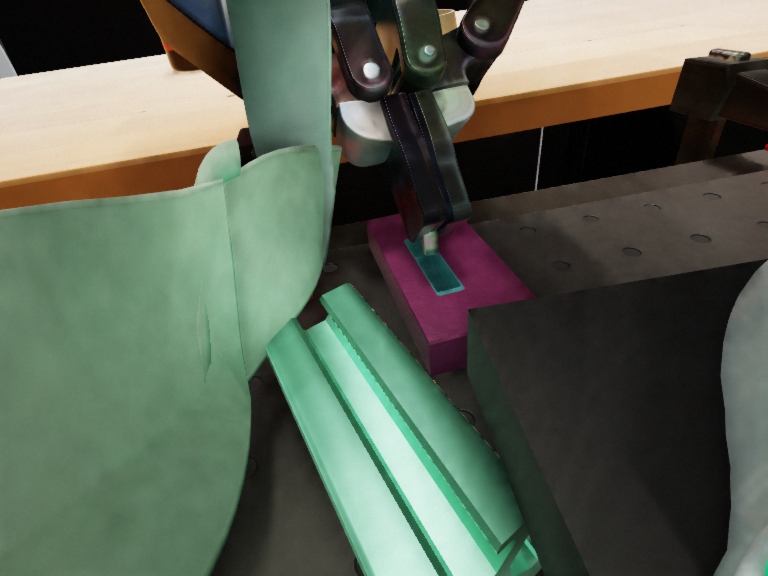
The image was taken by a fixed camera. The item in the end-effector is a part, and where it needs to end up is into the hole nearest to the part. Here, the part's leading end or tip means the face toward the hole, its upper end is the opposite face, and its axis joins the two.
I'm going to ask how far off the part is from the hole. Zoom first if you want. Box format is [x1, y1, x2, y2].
[370, 190, 500, 320]
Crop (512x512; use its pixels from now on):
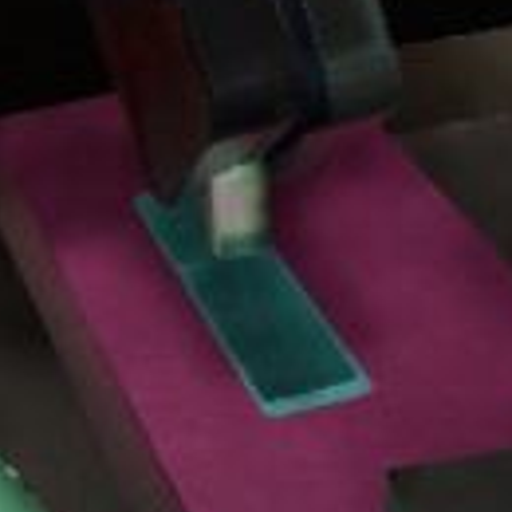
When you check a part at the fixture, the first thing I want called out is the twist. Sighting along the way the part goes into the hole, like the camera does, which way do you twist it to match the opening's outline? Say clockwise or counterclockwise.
counterclockwise
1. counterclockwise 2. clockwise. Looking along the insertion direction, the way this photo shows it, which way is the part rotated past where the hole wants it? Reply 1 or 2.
2
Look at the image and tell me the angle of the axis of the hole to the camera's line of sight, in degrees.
57°
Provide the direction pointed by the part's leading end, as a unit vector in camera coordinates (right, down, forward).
[0.11, 0.85, 0.52]
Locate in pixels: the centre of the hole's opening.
[242, 285]
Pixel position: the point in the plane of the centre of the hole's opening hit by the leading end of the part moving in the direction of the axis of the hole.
[227, 242]
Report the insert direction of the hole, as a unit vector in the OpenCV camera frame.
[0.11, 0.80, 0.59]
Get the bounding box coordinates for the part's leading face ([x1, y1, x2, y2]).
[183, 132, 273, 272]
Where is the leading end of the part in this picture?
[225, 197]
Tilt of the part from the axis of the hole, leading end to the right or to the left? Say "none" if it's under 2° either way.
none
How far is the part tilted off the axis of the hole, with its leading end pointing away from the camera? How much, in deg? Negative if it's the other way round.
-5
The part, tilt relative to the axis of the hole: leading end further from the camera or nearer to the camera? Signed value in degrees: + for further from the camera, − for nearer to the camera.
-5
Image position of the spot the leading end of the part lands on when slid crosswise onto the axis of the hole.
[239, 239]
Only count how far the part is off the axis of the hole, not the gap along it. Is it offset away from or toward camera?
Away
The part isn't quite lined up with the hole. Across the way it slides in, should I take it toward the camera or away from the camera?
toward
